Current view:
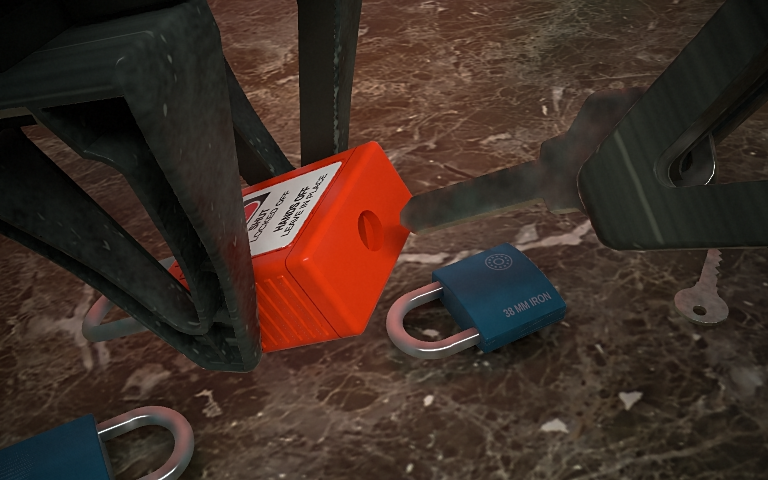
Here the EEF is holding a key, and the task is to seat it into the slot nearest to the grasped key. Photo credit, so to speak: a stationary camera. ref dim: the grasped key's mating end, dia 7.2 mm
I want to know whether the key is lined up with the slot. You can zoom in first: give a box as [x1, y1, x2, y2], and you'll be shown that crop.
[320, 50, 580, 310]
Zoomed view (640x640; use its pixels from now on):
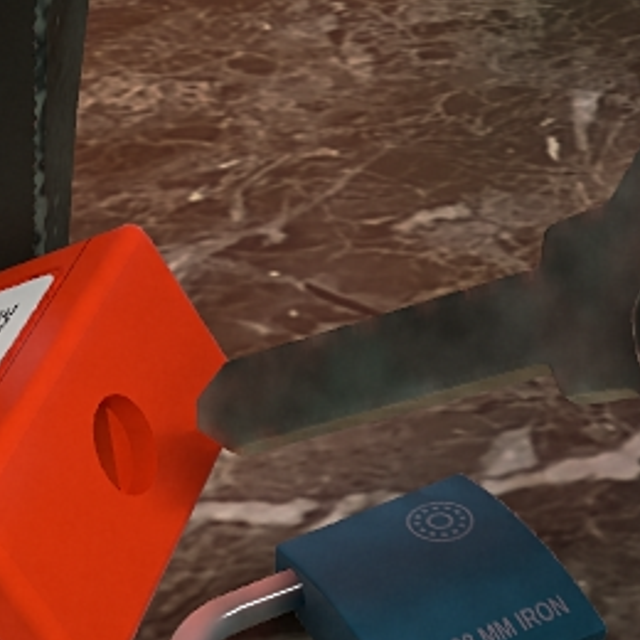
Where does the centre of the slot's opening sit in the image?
[125, 444]
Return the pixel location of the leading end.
[203, 418]
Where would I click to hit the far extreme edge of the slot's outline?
[153, 436]
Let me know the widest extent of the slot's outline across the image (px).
105
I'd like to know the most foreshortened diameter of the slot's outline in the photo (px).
59
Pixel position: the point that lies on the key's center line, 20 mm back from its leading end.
[434, 351]
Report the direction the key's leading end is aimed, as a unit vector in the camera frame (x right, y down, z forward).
[-0.80, 0.22, 0.56]
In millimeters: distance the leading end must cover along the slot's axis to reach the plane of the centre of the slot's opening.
8.7 mm
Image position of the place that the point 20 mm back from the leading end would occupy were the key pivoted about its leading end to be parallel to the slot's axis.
[435, 350]
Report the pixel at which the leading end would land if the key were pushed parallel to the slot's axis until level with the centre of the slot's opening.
[113, 444]
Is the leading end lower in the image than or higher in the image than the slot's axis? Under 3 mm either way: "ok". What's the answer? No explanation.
ok
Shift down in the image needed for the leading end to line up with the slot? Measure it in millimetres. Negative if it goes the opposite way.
0.3
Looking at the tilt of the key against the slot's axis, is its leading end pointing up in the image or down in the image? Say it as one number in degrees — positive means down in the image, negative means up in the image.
0.0
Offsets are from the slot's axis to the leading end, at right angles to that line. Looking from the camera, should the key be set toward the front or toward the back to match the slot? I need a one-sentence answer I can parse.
It should be set toward the back.
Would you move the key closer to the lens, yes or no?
No
